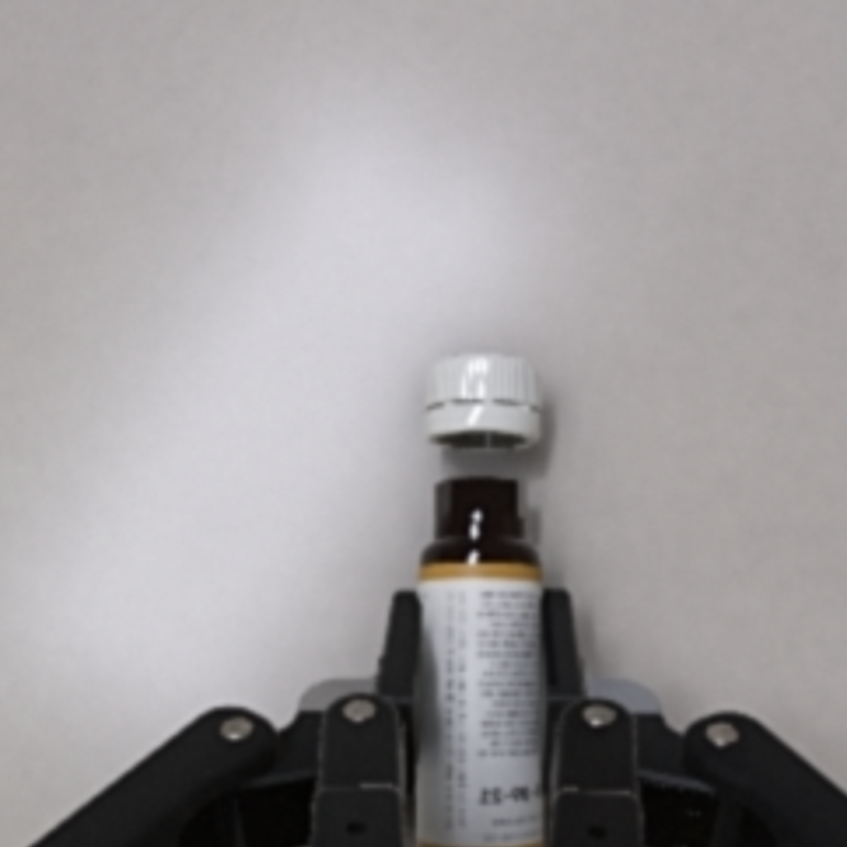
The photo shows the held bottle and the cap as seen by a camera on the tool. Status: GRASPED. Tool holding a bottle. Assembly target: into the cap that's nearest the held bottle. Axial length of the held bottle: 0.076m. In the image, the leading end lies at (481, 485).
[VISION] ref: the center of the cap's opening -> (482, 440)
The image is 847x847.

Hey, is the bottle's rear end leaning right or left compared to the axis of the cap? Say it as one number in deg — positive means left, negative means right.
0
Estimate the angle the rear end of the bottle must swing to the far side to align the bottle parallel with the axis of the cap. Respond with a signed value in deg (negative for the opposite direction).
2
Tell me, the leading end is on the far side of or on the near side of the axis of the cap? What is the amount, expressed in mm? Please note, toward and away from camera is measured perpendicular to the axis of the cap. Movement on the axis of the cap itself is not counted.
Unclear from this view: somewhere between 11.0 mm to the near side and 4.0 mm to the far side. A closer look or another angle would help.
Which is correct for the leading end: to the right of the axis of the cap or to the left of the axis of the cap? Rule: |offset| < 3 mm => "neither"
neither
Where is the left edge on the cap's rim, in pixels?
(434, 439)
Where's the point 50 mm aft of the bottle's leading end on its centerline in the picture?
(479, 744)
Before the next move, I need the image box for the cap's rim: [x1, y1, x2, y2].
[435, 431, 529, 449]
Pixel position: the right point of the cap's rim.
(529, 441)
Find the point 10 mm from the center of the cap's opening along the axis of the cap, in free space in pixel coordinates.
(481, 490)
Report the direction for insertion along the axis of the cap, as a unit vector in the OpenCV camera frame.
[0.01, -0.99, 0.13]
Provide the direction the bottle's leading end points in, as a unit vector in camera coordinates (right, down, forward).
[0.00, -0.99, 0.17]
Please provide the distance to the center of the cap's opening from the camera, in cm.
19.3 cm
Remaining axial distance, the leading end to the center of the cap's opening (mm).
8.9 mm
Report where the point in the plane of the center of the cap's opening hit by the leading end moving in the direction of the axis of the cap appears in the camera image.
(481, 440)
